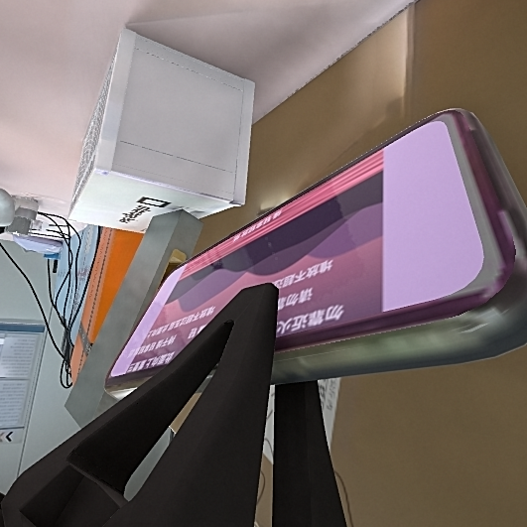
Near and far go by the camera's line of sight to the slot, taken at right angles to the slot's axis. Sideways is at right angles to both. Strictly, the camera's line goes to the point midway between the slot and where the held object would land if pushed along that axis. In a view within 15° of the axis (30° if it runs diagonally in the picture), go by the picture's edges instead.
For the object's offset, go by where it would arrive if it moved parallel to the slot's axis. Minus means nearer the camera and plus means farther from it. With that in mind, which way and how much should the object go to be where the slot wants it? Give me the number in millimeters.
+28.1 mm
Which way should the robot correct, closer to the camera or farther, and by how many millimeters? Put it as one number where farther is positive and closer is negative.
+28.1 mm
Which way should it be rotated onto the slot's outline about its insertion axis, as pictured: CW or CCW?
CCW
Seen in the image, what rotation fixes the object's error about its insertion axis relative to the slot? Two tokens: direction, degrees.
anticlockwise 16
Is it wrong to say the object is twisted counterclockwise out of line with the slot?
Yes
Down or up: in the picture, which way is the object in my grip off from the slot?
down
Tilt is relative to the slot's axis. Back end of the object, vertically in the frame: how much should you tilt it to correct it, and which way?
18°, down
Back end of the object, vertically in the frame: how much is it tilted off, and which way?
18°, up
